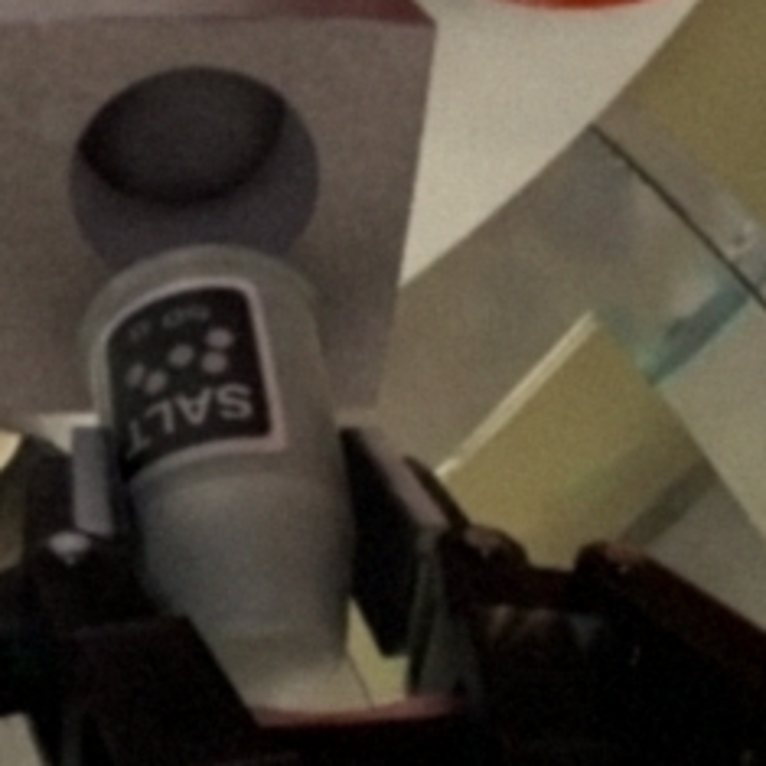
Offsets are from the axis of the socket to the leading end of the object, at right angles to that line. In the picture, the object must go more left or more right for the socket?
More right
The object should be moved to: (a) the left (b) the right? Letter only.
b
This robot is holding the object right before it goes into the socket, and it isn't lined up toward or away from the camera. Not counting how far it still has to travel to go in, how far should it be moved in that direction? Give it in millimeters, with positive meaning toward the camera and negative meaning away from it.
+23 mm
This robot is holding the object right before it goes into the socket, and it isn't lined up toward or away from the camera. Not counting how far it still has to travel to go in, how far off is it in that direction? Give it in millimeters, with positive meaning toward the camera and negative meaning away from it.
-23 mm
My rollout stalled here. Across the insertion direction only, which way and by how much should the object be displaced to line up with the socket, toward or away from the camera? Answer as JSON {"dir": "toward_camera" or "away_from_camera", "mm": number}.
{"dir": "toward_camera", "mm": 23}
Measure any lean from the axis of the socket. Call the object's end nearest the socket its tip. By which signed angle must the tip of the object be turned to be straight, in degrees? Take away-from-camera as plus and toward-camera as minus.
+7.9°
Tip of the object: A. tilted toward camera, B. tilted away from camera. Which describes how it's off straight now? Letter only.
A
